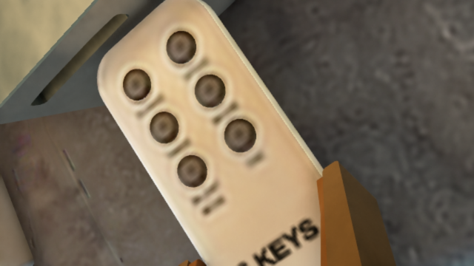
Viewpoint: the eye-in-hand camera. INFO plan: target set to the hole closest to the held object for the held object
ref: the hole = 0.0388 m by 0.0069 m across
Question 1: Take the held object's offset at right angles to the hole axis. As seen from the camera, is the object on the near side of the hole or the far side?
near
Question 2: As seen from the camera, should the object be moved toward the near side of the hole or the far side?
far
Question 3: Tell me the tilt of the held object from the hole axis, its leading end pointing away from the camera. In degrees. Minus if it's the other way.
1.7
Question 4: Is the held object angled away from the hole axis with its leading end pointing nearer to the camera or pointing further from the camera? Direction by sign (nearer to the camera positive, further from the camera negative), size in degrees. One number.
-1.7
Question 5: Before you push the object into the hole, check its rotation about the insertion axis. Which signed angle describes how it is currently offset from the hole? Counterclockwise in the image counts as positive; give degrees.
-6.9°
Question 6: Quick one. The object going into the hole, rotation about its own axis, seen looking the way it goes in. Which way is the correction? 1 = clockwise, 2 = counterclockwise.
2
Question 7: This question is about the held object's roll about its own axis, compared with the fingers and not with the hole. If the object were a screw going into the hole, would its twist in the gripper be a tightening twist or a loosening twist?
It would be a tightening twist of 6.4 degrees.
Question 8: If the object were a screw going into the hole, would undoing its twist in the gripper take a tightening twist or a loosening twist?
It would take a loosening twist of 6.4 degrees.
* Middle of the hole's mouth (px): (76, 62)
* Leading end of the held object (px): (137, 27)
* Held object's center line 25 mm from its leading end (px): (189, 107)
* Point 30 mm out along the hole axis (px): (139, 156)
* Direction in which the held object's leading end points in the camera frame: [-0.55, -0.82, 0.16]
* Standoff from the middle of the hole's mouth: 2.6 mm
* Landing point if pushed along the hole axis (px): (131, 19)
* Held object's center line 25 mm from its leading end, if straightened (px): (191, 106)
